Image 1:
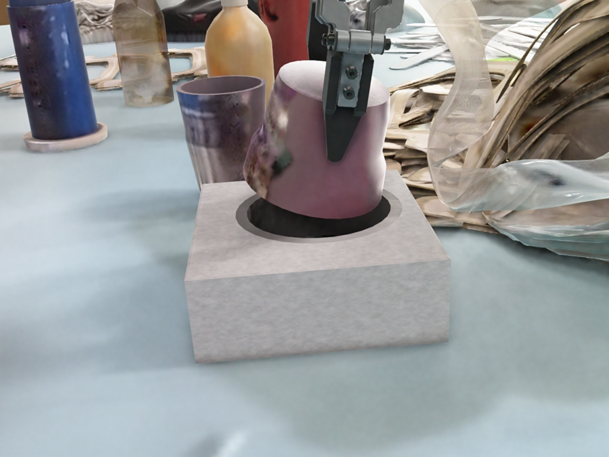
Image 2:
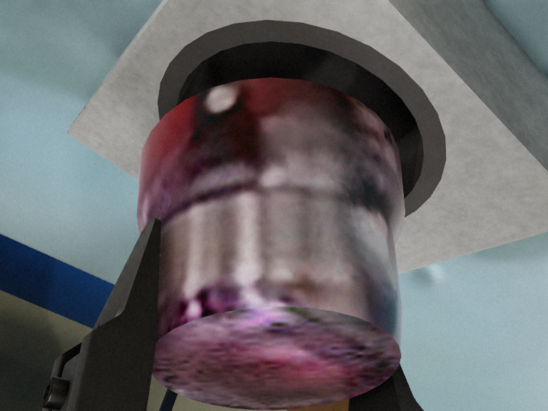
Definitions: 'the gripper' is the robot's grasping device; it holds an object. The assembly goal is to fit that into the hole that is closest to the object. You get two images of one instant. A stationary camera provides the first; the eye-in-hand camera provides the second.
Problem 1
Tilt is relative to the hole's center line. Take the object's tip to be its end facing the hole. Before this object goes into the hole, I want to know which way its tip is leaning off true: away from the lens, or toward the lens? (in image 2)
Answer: Away from the lens
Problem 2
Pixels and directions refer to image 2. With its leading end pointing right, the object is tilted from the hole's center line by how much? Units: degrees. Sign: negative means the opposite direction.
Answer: -15
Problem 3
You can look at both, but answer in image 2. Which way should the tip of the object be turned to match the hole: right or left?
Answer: Right
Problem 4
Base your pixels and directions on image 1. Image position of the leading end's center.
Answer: (312,179)
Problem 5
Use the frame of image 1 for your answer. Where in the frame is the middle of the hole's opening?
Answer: (318,208)
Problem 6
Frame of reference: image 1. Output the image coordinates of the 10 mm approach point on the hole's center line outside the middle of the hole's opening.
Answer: (317,192)
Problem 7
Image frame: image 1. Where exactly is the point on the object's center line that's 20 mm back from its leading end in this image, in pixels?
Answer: (319,149)
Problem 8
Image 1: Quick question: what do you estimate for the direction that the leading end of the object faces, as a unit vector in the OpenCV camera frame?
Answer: [-0.19, 0.83, 0.53]
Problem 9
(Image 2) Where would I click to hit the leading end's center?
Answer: (270,184)
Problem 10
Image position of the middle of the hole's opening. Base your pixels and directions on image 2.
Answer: (294,149)
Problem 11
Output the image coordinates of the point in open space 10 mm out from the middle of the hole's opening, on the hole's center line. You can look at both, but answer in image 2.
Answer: (287,171)
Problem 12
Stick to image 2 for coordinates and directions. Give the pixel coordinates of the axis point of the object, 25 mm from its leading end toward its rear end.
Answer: (271,248)
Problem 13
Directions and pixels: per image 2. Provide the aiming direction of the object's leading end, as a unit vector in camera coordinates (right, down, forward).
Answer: [-0.02, -0.77, 0.64]
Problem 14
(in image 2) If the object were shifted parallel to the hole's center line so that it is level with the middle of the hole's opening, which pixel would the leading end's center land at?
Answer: (283,146)
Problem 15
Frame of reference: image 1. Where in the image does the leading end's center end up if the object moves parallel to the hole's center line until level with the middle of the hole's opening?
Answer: (314,206)
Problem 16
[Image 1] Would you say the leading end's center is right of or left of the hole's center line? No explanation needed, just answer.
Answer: Left
